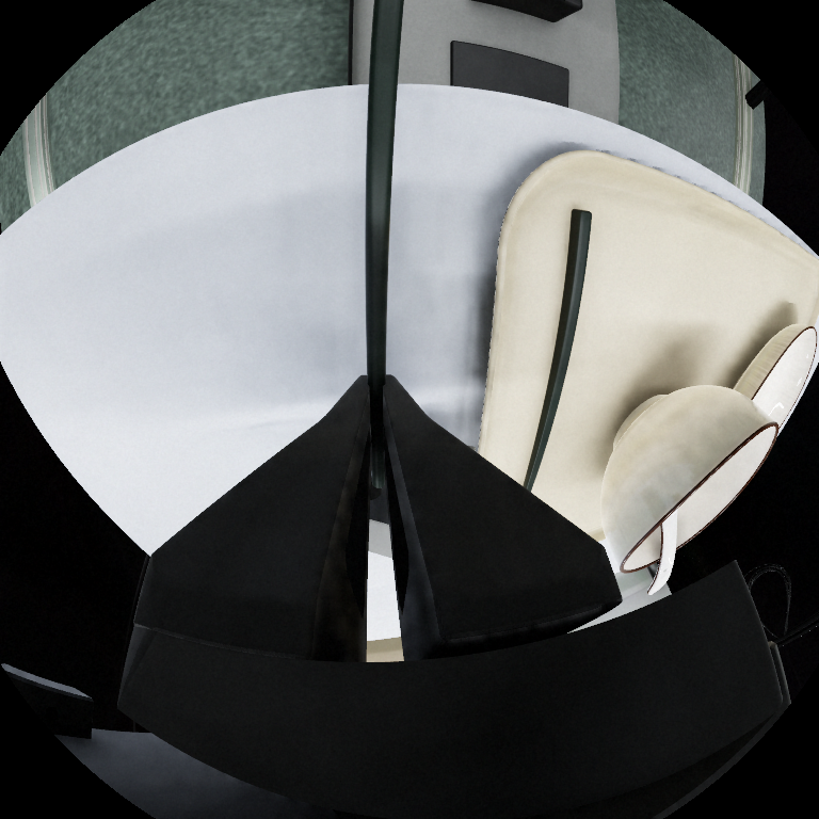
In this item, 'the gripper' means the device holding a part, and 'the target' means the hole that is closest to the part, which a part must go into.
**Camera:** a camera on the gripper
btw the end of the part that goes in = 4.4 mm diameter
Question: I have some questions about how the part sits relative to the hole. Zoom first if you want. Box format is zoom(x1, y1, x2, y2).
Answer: zoom(320, 420, 430, 530)
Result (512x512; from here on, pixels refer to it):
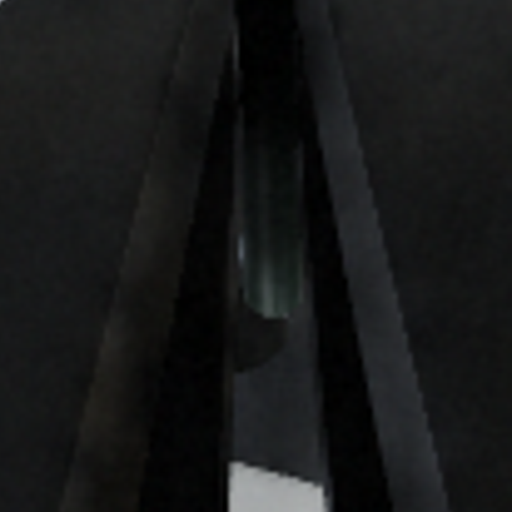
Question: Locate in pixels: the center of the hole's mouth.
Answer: (234, 327)
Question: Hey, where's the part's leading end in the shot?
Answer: (273, 299)
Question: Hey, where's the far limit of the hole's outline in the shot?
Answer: (226, 284)
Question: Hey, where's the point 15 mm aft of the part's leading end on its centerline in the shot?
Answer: (269, 159)
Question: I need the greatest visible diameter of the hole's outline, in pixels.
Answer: 113 px
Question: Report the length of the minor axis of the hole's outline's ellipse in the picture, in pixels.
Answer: 89 px
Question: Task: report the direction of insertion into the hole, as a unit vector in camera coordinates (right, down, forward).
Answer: [0.04, 0.78, 0.63]
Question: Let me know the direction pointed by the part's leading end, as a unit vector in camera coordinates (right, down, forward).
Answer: [-0.05, 0.77, 0.64]
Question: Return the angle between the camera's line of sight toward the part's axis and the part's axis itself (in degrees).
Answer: 37 degrees
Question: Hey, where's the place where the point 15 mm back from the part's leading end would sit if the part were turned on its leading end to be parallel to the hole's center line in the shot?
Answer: (249, 157)
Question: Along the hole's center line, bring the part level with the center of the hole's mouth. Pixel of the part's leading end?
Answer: (279, 330)
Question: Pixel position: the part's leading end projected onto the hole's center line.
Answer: (227, 296)
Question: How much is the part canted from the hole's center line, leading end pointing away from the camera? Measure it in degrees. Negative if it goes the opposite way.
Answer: 2
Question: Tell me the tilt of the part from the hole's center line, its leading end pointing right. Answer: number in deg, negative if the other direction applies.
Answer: -5
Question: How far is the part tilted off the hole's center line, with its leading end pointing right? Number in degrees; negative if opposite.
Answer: -5
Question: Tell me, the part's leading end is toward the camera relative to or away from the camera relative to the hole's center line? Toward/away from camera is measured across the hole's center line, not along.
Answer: toward
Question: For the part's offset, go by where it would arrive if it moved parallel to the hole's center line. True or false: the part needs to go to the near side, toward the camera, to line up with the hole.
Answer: False
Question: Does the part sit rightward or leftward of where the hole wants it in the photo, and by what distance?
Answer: Rightward, 3.2 mm
